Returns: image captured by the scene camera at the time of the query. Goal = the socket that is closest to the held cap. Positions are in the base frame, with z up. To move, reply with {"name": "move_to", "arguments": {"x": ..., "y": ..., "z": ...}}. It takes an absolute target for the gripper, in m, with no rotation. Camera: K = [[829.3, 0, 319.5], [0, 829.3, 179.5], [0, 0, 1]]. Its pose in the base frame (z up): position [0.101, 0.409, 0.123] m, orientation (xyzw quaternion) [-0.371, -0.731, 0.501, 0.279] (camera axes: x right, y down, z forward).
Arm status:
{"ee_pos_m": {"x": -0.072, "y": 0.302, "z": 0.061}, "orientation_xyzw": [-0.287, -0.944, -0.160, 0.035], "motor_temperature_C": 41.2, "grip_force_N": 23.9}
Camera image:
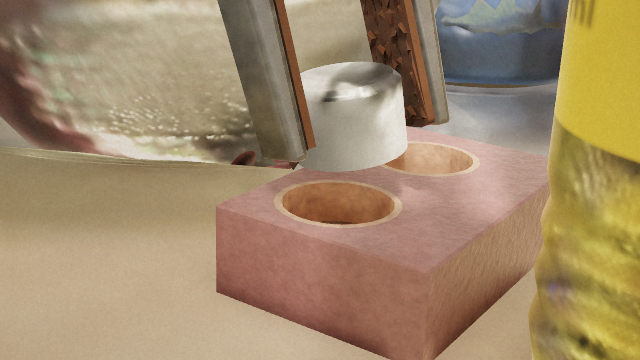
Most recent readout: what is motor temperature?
41.2 C

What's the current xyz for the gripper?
{"x": -0.072, "y": 0.302, "z": 0.061}
